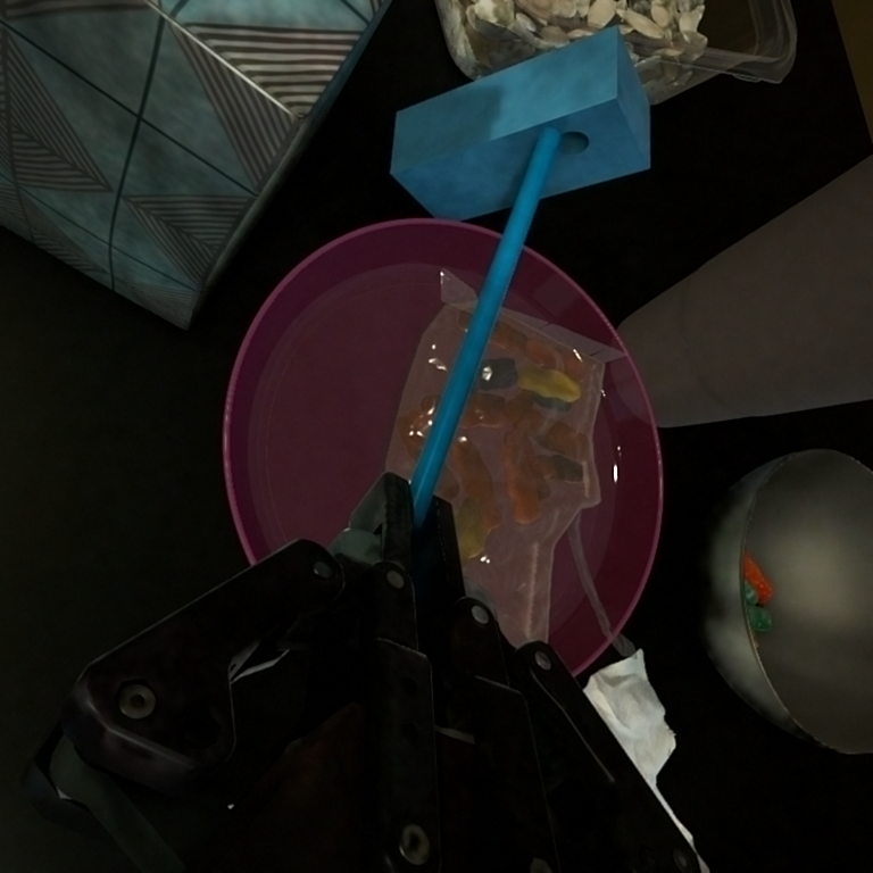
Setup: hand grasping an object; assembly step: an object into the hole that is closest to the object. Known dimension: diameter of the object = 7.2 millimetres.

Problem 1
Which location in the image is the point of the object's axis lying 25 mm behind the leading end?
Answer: [530, 191]
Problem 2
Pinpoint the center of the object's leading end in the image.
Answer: [551, 134]
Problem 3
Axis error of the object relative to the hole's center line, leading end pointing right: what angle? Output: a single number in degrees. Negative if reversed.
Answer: +14
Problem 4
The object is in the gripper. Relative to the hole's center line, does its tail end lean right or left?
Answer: Left
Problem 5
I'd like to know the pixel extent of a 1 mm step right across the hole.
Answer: 2.9
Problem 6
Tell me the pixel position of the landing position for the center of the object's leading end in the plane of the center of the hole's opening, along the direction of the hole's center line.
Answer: [552, 126]
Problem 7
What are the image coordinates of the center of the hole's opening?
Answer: [571, 143]
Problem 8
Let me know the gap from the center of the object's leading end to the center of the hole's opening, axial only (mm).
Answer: 3.1
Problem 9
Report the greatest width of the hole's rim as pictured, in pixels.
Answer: 35
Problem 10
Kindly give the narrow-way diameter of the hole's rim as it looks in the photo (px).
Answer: 23
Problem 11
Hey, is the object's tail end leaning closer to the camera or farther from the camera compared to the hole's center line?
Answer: Closer
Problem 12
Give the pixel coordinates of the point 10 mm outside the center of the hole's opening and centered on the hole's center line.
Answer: [570, 167]
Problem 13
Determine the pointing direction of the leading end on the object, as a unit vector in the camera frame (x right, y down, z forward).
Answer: [0.33, -0.89, 0.31]
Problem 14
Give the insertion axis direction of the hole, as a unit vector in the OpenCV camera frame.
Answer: [0.07, -0.96, 0.25]
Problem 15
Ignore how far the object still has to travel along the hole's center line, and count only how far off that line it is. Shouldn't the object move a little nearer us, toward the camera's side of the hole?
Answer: No
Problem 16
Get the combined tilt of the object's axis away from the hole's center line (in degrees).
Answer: 16
